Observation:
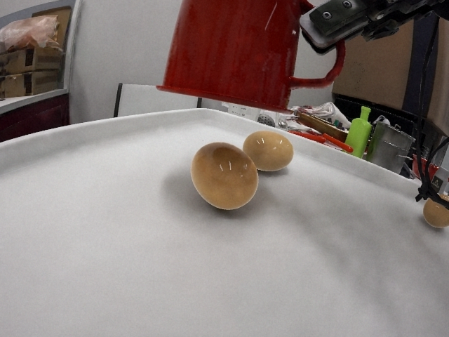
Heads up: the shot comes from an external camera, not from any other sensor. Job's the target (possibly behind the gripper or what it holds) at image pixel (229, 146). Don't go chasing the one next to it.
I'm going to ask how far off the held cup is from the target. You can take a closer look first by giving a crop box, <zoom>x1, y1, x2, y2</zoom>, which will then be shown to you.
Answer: <zoom>140, 0, 350, 210</zoom>
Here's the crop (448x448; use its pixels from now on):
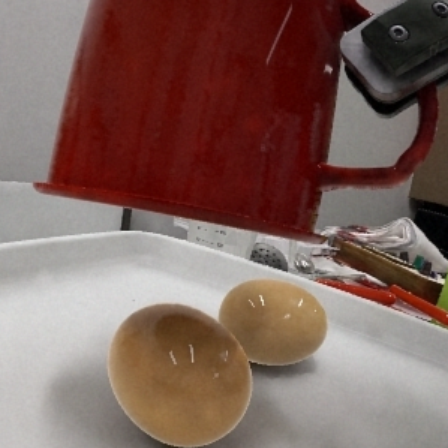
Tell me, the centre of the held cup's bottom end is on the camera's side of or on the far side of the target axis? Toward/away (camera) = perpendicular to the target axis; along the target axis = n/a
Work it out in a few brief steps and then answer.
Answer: Bottom at (181, 214), target at (190, 312)
Gap along the axis ≈ 29.9 mm
Pushed straight on, it lands at (165, 303)
Its miss has a component of 4.7 px away from the camera
Scale that way ≈ 0.9 px/mm
Offset = 4.7 / 0.9 = 5.2 mm
So: Far side
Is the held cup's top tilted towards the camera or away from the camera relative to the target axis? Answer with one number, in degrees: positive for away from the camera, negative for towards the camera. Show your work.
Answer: Bottom at (181, 214)
50 mm back along its center line: (209, 65)
If it were straight, that would be at (209, 62)
The difference has a component of 2.2 px away from the camera
At about 0.8 px/mm, that's 2.2 / 0.8 = 2.8 mm
Its top leans asin(2.8 / 50) = 3° that way, so its bottom points towards the camera
So: +3
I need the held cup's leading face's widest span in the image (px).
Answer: 292
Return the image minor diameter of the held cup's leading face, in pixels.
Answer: 13
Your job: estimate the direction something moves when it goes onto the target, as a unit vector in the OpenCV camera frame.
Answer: [-0.17, 0.90, 0.40]
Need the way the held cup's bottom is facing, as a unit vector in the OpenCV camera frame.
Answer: [-0.18, 0.92, 0.35]
